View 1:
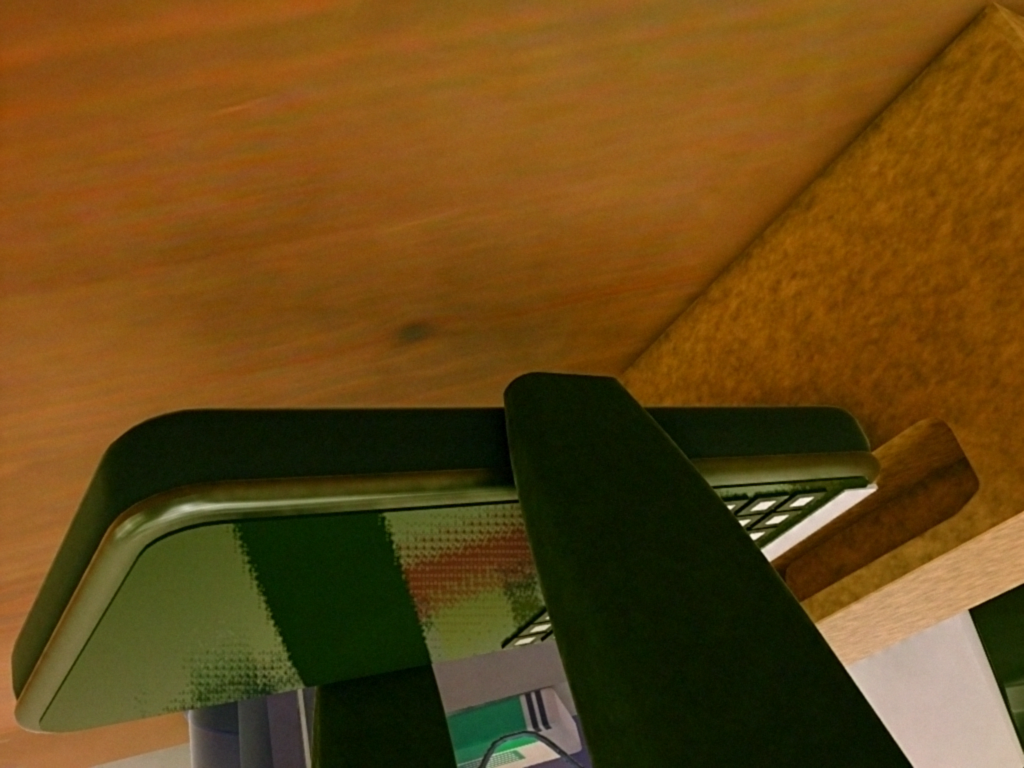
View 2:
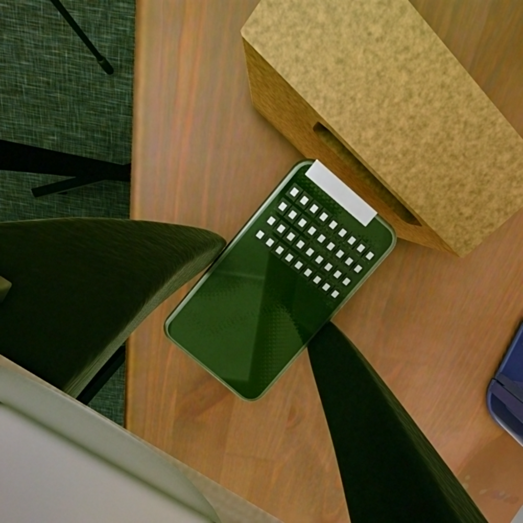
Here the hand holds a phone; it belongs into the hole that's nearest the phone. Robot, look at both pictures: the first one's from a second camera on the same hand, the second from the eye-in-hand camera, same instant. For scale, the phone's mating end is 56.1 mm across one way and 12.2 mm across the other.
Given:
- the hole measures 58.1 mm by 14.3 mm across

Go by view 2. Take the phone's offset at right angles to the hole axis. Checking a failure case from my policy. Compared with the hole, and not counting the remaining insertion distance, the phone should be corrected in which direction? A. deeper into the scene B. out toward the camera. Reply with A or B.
B
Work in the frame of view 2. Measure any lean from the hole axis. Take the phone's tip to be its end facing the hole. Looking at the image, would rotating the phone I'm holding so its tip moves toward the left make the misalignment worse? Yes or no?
Yes
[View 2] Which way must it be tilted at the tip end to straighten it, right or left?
right
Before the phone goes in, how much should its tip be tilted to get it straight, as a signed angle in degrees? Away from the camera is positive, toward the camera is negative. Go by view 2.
-3°
